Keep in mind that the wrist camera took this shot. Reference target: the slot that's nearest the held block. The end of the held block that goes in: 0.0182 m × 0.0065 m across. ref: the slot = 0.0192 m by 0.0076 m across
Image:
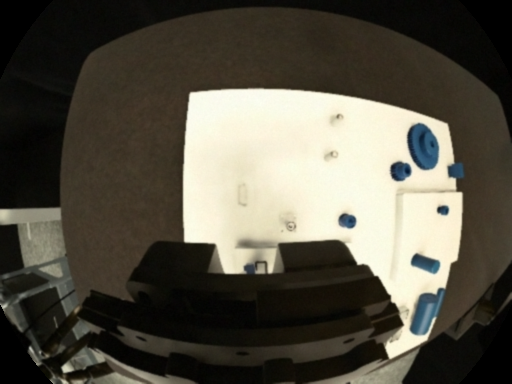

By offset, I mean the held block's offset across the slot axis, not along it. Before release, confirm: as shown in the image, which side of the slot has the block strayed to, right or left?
Left
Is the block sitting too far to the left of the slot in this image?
Yes
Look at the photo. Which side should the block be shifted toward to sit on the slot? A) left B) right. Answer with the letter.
B
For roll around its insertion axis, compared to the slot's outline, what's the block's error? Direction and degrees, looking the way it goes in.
Counterclockwise 9°
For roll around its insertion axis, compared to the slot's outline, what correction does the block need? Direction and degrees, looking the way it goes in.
Clockwise 9°
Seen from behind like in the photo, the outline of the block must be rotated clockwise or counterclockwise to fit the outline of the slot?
clockwise
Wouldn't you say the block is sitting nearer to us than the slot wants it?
Yes
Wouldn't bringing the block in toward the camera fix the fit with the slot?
No
